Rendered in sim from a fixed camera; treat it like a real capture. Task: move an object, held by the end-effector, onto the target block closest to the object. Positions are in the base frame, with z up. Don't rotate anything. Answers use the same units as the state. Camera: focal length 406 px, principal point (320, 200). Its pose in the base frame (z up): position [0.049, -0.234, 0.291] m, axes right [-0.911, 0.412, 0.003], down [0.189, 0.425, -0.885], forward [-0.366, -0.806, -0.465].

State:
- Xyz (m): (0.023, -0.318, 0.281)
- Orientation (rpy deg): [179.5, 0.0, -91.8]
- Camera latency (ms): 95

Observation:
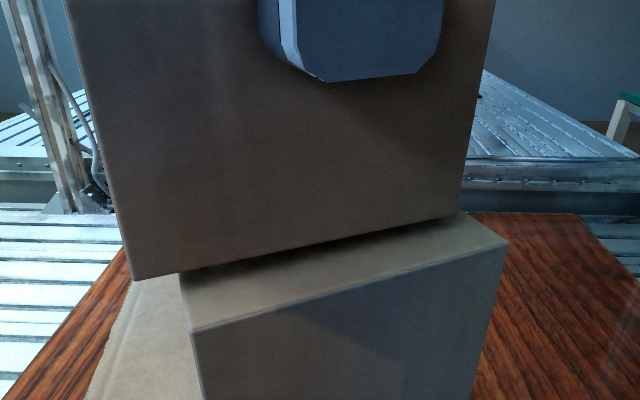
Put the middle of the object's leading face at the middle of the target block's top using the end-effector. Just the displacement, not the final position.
(-0.006, 0.009, -0.003)
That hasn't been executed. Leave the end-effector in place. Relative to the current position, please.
(0.000, 0.000, 0.000)
